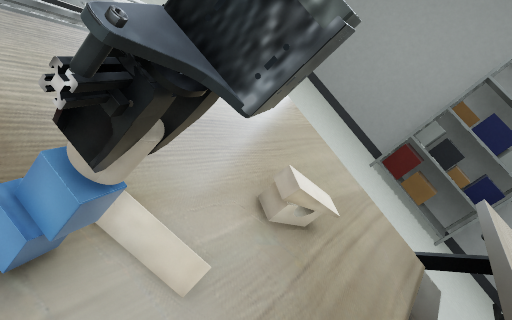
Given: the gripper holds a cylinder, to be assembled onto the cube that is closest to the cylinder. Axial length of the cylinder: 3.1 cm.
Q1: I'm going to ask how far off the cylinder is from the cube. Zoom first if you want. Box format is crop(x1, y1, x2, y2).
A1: crop(0, 100, 200, 300)
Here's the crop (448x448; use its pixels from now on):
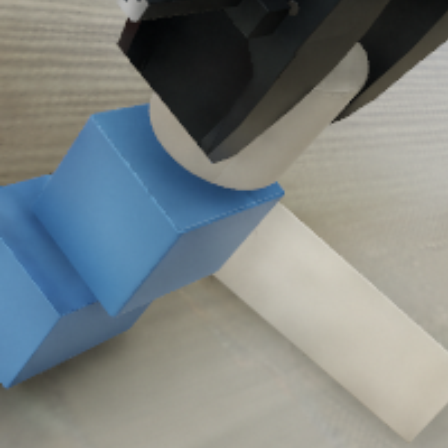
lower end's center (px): (222, 132)
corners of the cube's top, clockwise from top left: (87, 112), (207, 89), (289, 193), (180, 234)
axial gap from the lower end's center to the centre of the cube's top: 3 mm
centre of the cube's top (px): (195, 155)
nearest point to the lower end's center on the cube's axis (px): (201, 147)
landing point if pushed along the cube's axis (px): (216, 140)
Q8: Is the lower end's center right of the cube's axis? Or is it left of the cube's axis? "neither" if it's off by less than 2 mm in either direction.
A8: neither
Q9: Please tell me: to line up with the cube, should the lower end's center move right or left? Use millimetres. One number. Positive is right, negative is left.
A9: -1
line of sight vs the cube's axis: 47°
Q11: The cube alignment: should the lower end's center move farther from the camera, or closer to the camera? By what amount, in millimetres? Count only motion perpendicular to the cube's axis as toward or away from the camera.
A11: closer, 7 mm
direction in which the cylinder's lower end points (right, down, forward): [-0.68, 0.60, 0.43]
